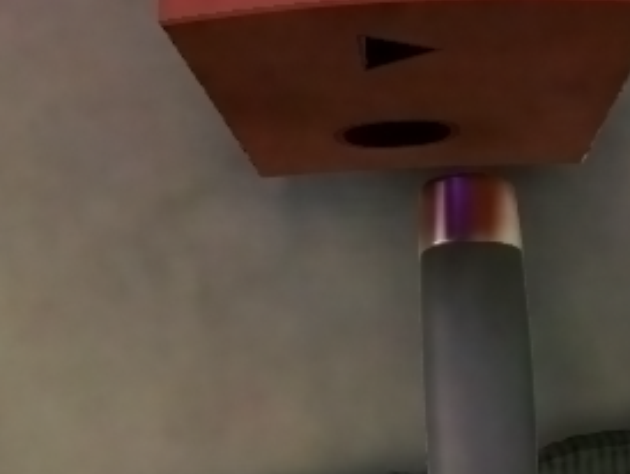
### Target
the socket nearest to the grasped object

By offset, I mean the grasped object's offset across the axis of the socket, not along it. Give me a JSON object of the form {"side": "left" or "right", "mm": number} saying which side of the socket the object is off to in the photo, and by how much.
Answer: {"side": "right", "mm": 10.0}
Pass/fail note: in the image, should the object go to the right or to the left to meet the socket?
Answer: To the left
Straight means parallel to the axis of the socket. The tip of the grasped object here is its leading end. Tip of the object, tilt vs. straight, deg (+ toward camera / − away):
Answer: -19°
